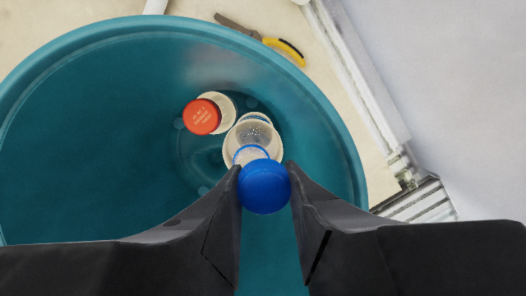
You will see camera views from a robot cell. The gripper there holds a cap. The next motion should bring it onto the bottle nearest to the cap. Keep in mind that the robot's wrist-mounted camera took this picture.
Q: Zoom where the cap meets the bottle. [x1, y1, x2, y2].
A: [200, 120, 310, 230]
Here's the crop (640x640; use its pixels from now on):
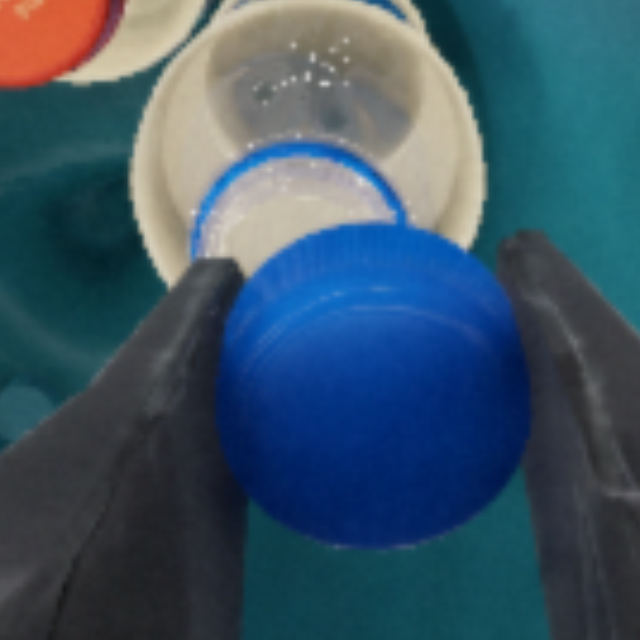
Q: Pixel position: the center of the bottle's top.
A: [299, 278]
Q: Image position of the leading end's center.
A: [371, 358]
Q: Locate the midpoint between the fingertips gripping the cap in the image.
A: [365, 230]
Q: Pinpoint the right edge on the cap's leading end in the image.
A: [520, 359]
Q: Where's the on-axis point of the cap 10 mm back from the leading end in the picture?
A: [374, 409]
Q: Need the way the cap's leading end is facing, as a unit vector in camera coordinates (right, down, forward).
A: [-0.02, -0.34, 0.94]
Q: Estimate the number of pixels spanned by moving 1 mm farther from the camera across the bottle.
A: 7.5
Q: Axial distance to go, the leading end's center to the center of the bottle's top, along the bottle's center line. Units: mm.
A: 35.8 mm
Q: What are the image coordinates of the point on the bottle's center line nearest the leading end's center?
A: [289, 378]
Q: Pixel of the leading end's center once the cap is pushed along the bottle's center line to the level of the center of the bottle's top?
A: [364, 262]
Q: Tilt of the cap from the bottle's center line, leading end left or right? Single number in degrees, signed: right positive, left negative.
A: 0.0
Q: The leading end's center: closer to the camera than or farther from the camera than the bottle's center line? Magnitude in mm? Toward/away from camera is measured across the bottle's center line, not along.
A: closer, 2.2 mm
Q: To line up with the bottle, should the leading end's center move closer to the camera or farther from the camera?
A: farther
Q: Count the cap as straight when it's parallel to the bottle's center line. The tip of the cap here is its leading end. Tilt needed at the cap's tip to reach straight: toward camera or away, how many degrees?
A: Away, 8.1°
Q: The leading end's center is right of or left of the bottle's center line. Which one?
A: right
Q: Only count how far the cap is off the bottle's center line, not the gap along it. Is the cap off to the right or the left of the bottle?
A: It's off to the right.
